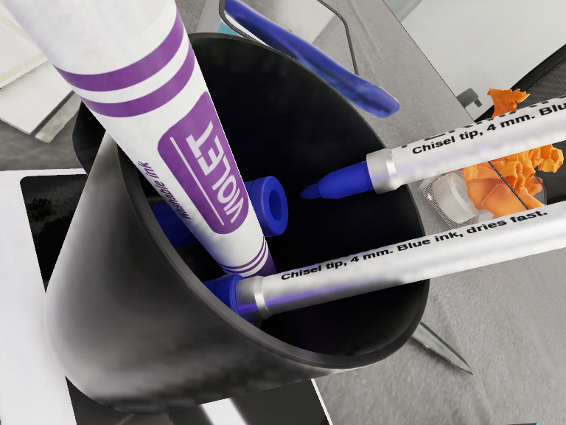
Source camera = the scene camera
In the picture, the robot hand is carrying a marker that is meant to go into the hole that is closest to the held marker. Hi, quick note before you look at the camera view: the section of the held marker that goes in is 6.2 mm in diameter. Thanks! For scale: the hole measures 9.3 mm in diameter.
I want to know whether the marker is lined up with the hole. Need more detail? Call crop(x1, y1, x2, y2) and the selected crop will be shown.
crop(260, 130, 430, 300)
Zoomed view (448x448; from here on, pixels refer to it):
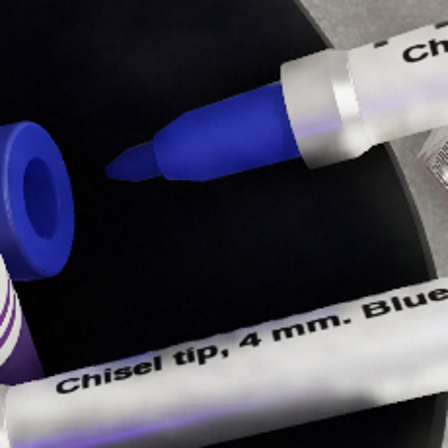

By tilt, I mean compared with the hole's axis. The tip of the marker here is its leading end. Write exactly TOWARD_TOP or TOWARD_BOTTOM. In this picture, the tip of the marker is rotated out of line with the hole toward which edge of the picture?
TOWARD_BOTTOM

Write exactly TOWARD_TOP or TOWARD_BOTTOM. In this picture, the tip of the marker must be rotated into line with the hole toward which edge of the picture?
TOWARD_TOP

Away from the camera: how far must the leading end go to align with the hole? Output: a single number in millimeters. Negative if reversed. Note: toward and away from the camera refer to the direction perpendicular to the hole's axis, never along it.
-2.2

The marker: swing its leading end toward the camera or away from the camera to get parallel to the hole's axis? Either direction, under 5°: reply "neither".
neither

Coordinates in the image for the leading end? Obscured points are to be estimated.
(108, 172)

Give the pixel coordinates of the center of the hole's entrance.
(42, 198)

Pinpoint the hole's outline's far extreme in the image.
(58, 195)

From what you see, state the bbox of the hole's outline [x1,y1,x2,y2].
[24, 160, 59, 237]

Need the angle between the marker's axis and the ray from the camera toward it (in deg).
71

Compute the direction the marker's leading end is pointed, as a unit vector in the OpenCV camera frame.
[-0.89, 0.24, 0.39]

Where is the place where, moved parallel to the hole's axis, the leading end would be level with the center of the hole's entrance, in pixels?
(47, 183)
